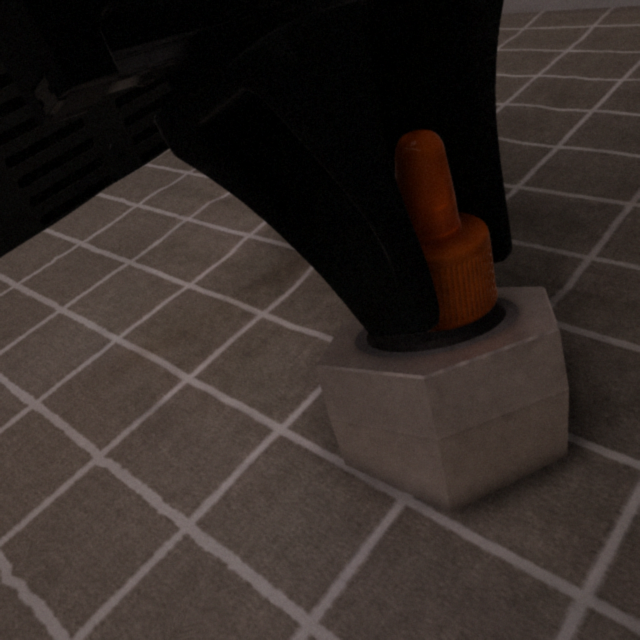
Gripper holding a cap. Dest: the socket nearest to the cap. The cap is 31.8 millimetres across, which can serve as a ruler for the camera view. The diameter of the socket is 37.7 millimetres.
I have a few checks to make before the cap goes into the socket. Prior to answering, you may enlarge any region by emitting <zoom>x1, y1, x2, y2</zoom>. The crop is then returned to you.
<zoom>300, 30, 640, 370</zoom>
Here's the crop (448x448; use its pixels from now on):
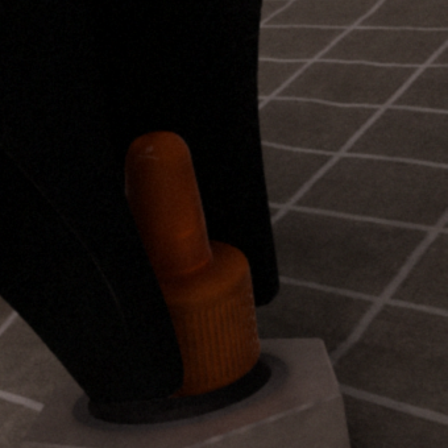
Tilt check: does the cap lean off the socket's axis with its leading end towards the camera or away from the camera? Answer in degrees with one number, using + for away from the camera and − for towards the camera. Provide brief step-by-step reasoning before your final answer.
If it were straight, the cap would be seen about 74° from end-on
It's seen about 59° from end-on
Its back end leans 74 - 59 = 15° towards the camera, so its leading end points away from the camera
=> 15
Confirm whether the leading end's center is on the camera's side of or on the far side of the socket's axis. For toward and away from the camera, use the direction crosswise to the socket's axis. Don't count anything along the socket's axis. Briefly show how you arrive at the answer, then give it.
Leading end at x=180, y=355, socket at x=176, y=387
Gap along the axis ≈ 5.6 mm
Pushed straight in, it lands at x=186, y=380
Its miss has a component of 4.7 px away from the camera
Scale that way ≈ 1.52 px/mm
Offset = 4.7 / 1.52 = 3.1 mm
=> Far side
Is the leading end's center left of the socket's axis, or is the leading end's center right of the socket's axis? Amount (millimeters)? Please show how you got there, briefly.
Leading end at x=180, y=355, socket at x=176, y=387
Gap along the axis ≈ 5.6 mm
Pushed straight in, it lands at x=186, y=380
Its miss has a component of 10.5 px right
Scale that way ≈ 4.92 px/mm
Offset = 10.5 / 4.92 = 2.1 mm
=> 2.1 mm right
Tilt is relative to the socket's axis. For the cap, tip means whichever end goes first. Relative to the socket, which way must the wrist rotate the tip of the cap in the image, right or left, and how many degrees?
Right, 4 degrees
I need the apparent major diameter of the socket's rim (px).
188
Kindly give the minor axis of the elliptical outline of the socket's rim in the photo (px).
59
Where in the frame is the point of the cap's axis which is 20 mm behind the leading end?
x=170, y=267
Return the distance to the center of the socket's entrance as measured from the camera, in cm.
16.9 cm
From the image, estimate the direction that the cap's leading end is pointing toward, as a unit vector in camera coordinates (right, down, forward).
[0.20, 0.83, 0.51]
